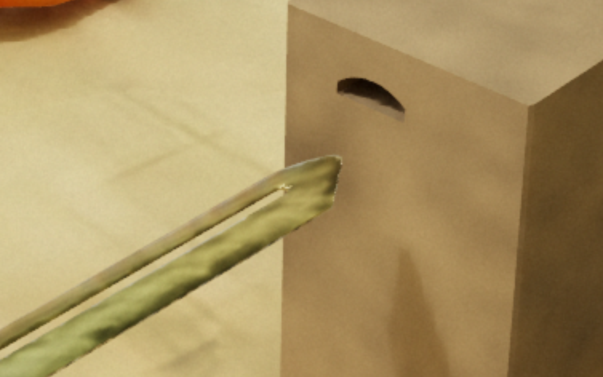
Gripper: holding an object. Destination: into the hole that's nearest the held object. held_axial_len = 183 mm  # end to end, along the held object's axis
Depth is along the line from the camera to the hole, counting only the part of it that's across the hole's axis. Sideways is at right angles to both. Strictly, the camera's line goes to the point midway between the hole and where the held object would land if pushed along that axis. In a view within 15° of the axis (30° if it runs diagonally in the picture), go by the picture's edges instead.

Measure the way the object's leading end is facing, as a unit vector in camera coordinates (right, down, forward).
[0.68, -0.43, 0.60]

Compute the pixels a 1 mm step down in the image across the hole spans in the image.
8.2

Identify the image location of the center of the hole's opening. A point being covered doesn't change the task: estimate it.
(370, 94)

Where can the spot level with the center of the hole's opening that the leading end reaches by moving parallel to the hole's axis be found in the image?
(383, 131)

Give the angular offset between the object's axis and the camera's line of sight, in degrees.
54°

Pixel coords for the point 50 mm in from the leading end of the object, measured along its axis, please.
(25, 356)

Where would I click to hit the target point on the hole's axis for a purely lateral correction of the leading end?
(327, 121)

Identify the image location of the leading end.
(339, 158)

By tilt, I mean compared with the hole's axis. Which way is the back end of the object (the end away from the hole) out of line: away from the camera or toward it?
Away from the camera

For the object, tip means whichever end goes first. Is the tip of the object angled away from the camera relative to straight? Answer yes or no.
no
